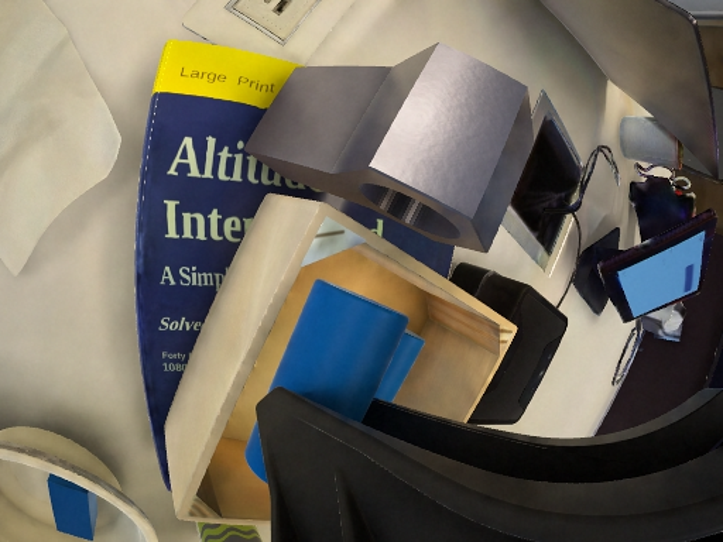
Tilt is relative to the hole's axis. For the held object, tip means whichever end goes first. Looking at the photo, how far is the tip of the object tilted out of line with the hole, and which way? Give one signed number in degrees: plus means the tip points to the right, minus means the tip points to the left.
-4°
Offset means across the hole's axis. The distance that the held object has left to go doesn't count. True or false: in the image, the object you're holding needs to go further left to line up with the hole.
False
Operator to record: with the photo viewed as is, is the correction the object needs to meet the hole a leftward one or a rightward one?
Rightward
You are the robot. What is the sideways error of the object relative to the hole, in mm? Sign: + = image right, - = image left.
-0.6 mm
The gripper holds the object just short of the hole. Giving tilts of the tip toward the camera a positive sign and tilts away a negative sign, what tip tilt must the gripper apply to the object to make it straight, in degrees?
+2°
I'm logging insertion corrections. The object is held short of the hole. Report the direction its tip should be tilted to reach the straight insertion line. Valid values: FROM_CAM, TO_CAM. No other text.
TO_CAM
